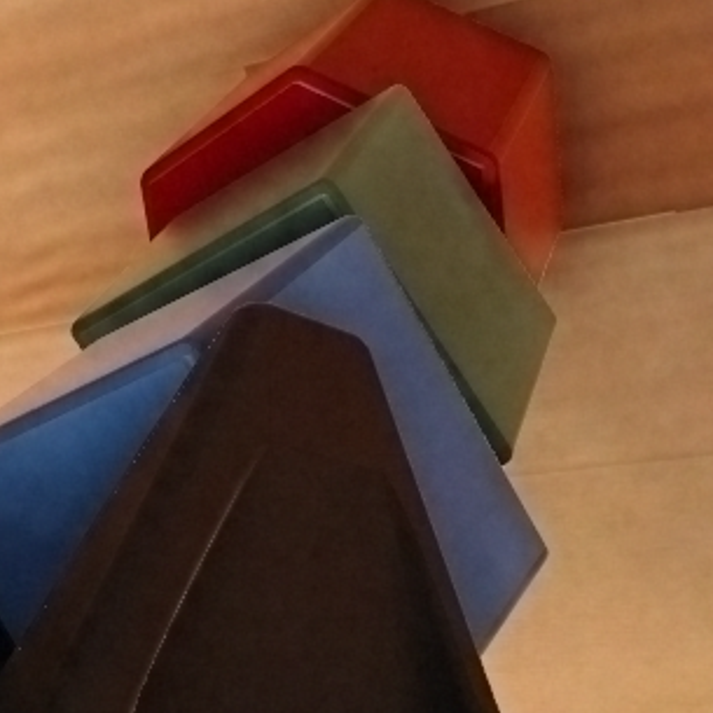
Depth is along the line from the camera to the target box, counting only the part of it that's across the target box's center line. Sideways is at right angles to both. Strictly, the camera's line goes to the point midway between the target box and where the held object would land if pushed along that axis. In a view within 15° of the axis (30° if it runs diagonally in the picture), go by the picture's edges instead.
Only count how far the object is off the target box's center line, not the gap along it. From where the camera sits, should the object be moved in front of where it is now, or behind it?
behind
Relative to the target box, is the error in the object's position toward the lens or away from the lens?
Toward the lens
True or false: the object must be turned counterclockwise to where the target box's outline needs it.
True
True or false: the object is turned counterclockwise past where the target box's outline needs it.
False
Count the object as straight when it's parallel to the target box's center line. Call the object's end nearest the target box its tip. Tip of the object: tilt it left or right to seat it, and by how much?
Left by 8.9°
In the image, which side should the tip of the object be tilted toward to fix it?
Left
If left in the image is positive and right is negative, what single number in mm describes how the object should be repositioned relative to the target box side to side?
+4.3 mm
